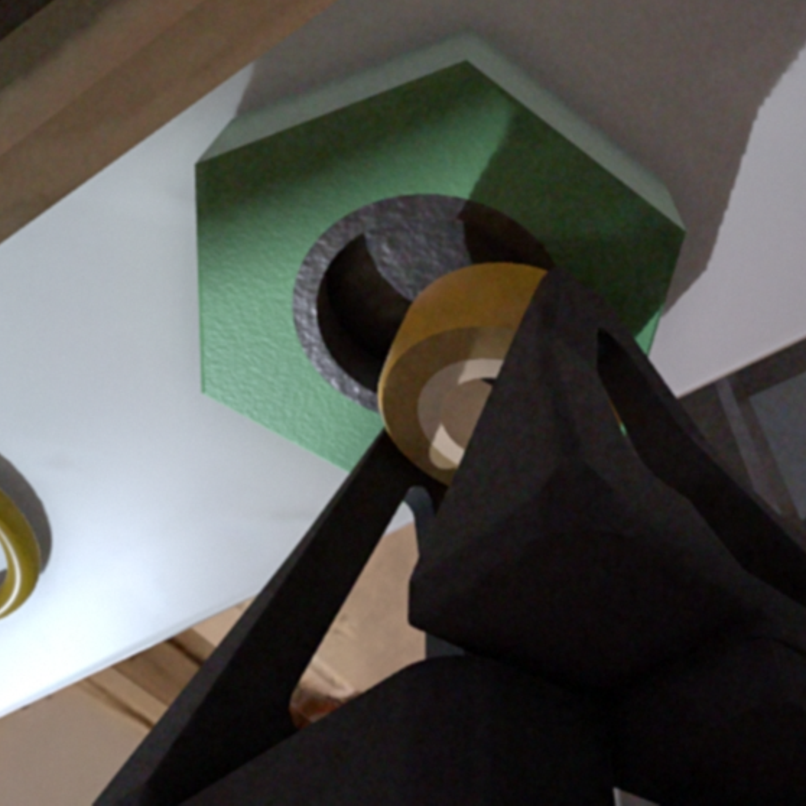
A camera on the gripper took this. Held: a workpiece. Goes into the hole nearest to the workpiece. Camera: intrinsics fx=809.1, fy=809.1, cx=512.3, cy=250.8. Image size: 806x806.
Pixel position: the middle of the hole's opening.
(431, 318)
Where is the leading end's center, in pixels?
(511, 352)
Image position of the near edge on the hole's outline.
(432, 216)
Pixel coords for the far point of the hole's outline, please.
(429, 407)
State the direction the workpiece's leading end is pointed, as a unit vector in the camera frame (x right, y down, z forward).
[0.14, -0.54, 0.83]
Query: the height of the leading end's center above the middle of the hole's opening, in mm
6 mm
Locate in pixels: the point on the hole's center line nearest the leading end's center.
(429, 335)
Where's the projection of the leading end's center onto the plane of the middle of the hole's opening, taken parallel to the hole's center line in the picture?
(511, 335)
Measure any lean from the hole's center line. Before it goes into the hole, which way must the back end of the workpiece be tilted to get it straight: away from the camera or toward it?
The back end must be tilted 4° toward the camera.
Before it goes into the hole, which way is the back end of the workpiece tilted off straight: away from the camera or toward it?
The back end is tilted 4° away from the camera.
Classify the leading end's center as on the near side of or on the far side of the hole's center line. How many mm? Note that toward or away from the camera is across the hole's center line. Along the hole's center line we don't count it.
Far side, 3 mm
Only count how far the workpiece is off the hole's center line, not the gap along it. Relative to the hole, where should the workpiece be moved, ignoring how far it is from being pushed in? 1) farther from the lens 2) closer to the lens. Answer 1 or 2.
2
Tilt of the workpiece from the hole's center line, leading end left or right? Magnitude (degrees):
Right, 9°
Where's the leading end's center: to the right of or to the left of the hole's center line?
Right
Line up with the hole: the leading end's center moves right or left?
Left
